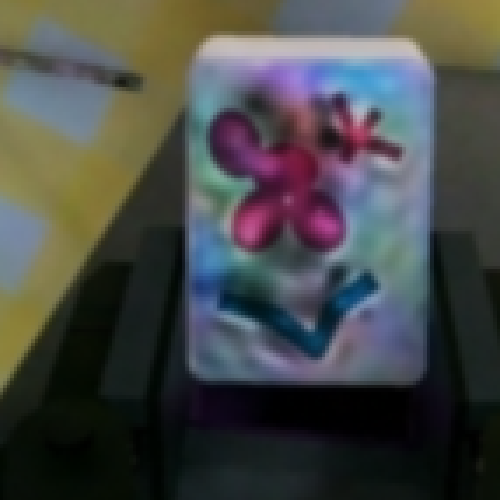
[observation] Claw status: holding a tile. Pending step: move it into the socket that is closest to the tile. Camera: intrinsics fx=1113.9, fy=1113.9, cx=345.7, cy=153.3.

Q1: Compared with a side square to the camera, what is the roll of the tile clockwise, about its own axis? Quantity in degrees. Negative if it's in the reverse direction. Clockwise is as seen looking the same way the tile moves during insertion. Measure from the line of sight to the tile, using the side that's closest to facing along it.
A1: -1
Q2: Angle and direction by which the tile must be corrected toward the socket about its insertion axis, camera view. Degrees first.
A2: 7° clockwise
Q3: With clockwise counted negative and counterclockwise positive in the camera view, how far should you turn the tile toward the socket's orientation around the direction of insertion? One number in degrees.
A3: -7°
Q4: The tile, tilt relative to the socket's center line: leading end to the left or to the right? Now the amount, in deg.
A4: 1 degree right
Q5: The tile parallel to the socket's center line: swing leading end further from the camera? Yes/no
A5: yes
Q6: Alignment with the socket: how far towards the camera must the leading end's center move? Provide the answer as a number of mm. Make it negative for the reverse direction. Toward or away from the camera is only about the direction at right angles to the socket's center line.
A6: -0.2
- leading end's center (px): (306, 355)
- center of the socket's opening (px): (300, 382)
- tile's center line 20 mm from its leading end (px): (310, 215)
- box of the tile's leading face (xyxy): [187, 324, 424, 390]
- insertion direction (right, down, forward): [-0.06, 0.92, 0.40]
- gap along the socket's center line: 4.6 mm
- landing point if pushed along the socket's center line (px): (304, 383)
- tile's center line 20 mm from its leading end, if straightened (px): (313, 225)
